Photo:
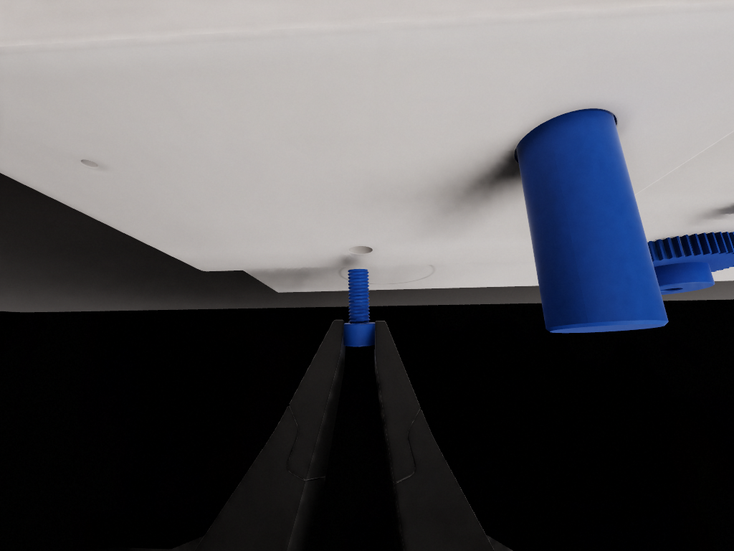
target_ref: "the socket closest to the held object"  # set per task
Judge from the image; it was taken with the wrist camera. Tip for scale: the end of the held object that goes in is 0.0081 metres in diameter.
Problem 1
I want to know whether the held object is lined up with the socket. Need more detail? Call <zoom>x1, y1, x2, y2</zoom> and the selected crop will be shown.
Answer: <zoom>290, 220, 440, 370</zoom>
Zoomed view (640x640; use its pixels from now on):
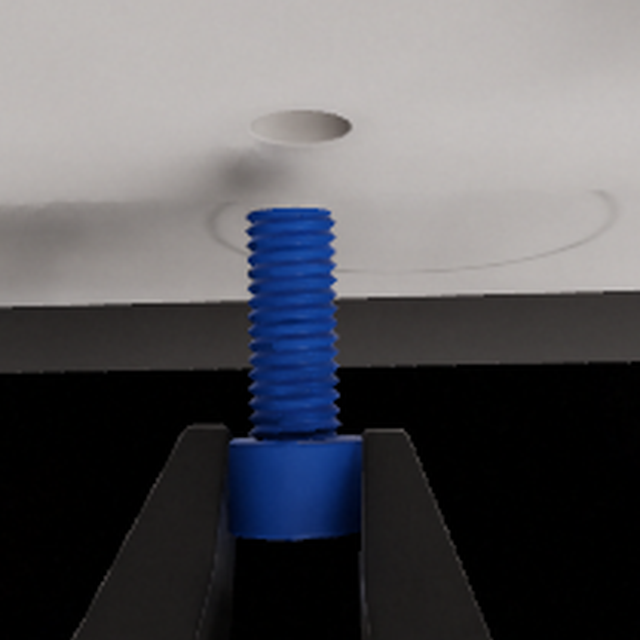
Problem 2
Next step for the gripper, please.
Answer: Tilt the held object's back end 9° towards the camera, pivoting on its leading end. Shift the held object 0.9 mm right and 2.9 mm towards the camera. Then guide it straight in.
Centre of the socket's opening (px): (300, 129)
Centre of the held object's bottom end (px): (290, 213)
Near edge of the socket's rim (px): (300, 111)
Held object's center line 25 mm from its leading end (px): (296, 492)
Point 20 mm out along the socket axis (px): (302, 349)
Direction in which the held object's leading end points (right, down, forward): [-0.02, -0.99, 0.10]
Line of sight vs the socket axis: 70°
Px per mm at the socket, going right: 11.1
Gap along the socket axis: 7.0 mm
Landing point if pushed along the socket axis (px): (290, 140)
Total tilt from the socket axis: 9°
